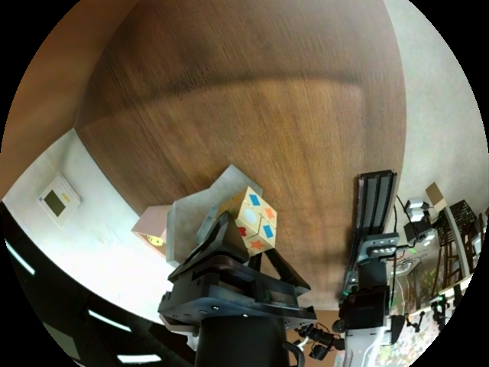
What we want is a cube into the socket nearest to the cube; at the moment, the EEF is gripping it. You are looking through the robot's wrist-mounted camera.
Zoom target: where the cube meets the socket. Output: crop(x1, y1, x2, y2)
crop(160, 170, 280, 290)
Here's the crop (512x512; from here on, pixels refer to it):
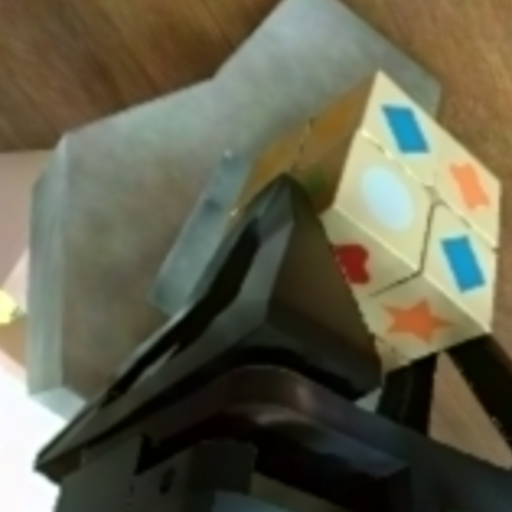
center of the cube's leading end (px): x=297, y=269
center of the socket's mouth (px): x=264, y=270
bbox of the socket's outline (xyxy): [143, 148, 364, 396]
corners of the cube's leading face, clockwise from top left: x=256, y=155, x=375, y=253, x=343, y=388, x=196, y=287
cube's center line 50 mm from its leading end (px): x=434, y=193
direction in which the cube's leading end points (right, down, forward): [-0.69, 0.52, 0.51]
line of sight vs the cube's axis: 46°
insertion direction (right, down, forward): [-0.57, 0.46, 0.68]
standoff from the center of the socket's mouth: 8.4 mm
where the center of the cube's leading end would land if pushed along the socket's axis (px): x=282, y=276
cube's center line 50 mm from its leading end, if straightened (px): x=411, y=214
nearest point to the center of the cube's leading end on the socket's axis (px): x=278, y=263

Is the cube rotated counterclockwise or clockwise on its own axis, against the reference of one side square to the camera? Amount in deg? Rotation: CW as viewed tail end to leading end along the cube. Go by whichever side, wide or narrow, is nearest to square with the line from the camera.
counterclockwise, 33°

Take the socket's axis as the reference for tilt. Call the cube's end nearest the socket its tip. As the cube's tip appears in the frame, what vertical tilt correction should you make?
Tip tilted up

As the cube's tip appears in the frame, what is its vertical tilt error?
Tip tilted down

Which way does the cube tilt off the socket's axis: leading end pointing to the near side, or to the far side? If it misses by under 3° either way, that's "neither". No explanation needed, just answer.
near side

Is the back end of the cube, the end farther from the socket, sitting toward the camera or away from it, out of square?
Away from it

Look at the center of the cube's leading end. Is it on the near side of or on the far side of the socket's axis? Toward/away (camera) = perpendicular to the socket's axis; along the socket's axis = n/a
far side

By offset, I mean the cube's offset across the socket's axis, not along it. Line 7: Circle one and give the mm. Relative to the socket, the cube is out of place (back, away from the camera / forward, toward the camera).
Back, away from the camera, 4.6 mm
